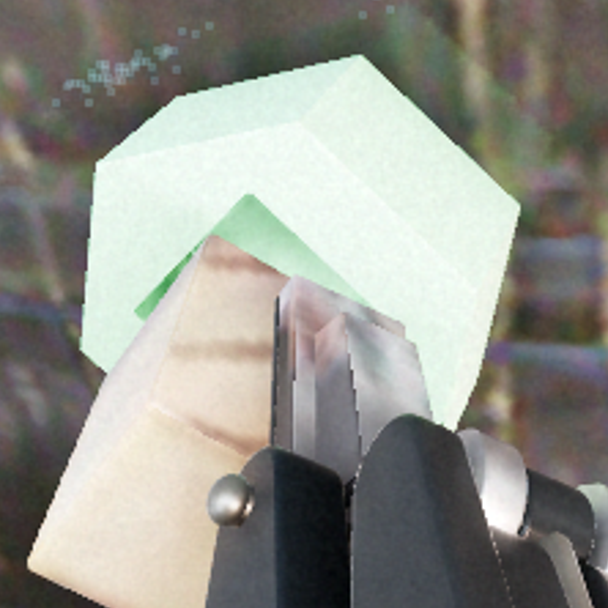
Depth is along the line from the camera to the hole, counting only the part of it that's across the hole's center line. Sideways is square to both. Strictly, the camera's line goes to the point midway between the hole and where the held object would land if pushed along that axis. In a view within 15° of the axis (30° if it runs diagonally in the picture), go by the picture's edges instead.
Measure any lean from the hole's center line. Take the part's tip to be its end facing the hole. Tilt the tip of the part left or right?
Right

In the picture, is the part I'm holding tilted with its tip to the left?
Yes

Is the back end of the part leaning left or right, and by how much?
Right, 14°

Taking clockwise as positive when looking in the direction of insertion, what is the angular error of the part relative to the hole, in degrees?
-6°

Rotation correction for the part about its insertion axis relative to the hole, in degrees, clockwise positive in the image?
+6

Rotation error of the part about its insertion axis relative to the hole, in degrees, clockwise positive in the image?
-6

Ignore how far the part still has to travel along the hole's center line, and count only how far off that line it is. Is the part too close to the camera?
Yes.

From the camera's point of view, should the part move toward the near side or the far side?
Toward the far side.

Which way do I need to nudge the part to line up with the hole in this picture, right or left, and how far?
Left, 1.1 mm

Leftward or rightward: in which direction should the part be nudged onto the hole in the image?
Leftward
